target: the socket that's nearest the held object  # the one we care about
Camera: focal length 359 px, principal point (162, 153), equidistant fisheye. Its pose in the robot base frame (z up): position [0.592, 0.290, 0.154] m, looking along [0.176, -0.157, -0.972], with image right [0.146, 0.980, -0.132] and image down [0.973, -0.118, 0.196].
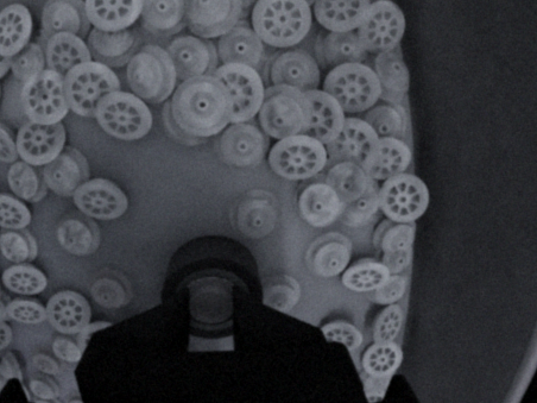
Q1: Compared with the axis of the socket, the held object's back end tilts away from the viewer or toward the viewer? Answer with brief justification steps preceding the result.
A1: Leading end at (211, 298)
10 mm back along its center line: (211, 312)
If it were straight, that would be at (211, 310)
The difference has a component of 2.3 px away from the viewer
At about 1.72 px/mm, that's 2.3 / 1.72 = 1.3 mm
Its back end leans asin(1.3 / 10) = 7° that way, so its leading end points toward the viewer
Answer: away
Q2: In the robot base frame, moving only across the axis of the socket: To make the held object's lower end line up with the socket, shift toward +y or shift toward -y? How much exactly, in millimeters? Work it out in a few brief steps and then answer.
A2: Move to the right ≈ 0.4 mm, along [0.11, 0.99, 0.00]
Move away from the viewer ≈ 6.9 mm, along [0.99, -0.11, 0.00]
y: 0.4 × 0.99 + 6.9 × -0.11 = -0.4 mm
Answer: 0.4 mm -y
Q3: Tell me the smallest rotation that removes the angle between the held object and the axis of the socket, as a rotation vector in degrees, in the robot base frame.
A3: [-1, -8, 0]
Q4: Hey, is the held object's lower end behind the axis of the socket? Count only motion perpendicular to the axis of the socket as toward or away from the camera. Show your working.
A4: Leading end at (211, 298), socket at (212, 301)
Gap along the axis ≈ 7.0 mm
Pushed straight in, it lands at (211, 290)
Its miss has a component of 11.2 px toward the viewer
Scale that way ≈ 1.63 px/mm
Offset = 11.2 / 1.63 = 6.9 mm
Answer: no
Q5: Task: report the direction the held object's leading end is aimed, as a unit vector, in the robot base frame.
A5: [-0.13, 0.01, -0.99]
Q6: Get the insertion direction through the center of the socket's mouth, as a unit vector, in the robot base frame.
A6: [0.00, 0.00, -1.00]
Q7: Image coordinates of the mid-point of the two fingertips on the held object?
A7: (211, 297)
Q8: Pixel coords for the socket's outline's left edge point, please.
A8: (181, 301)
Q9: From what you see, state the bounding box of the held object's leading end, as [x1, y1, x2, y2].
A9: [181, 275, 241, 318]
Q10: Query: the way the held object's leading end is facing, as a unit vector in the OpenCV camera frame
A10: [0.12, -0.32, 0.94]
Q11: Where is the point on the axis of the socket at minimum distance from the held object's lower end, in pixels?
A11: (211, 309)
